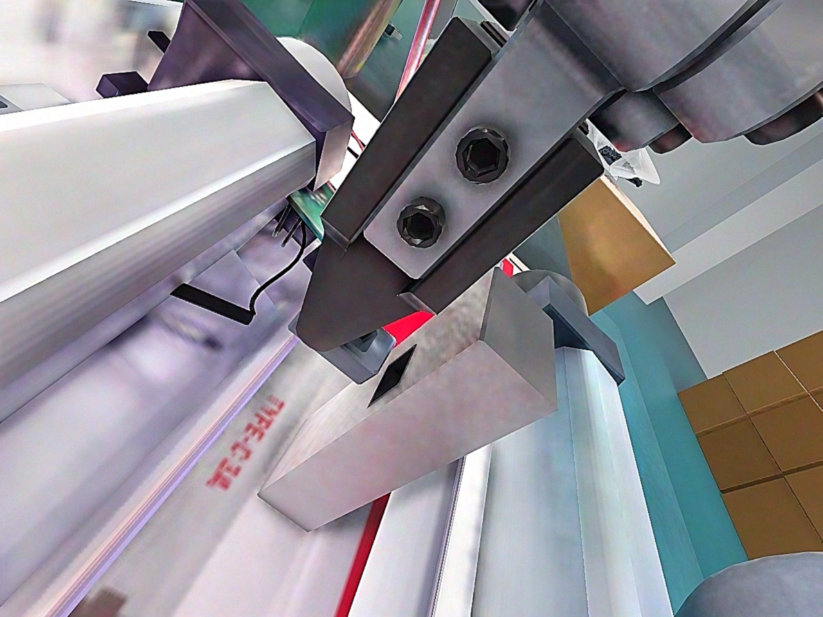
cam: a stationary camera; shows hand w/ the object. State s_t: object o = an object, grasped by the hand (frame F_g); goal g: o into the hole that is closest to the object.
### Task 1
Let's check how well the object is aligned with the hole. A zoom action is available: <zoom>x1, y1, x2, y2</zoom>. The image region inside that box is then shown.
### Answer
<zoom>320, 320, 430, 430</zoom>
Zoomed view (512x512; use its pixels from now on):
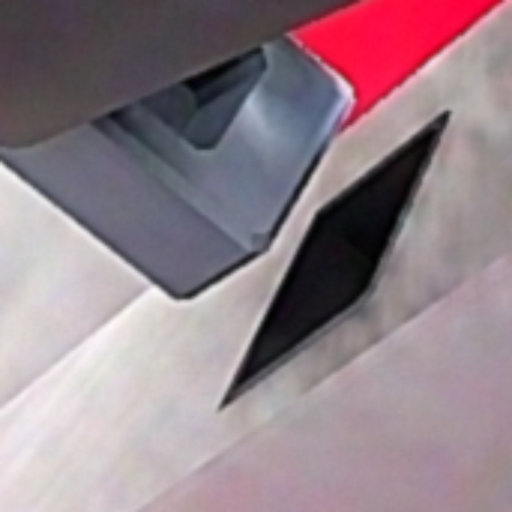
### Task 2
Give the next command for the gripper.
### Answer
Roll the object 13 deg counterclockwise, as seen from its tail end. Then slide it straight in.
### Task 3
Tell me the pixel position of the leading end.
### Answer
[276, 198]
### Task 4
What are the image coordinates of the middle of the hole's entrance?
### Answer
[340, 252]
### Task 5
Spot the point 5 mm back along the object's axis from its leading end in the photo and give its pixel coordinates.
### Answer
[193, 130]
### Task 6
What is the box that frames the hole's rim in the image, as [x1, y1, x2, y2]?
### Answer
[233, 121, 441, 391]
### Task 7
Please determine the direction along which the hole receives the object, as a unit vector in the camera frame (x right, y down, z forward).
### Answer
[0.73, 0.66, 0.18]
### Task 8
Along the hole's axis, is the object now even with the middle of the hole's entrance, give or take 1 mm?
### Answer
No
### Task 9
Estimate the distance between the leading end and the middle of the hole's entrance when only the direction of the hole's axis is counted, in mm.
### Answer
3.9 mm
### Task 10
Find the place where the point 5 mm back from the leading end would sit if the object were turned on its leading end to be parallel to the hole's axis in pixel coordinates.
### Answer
[195, 128]
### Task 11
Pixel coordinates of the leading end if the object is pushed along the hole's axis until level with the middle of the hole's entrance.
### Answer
[338, 251]
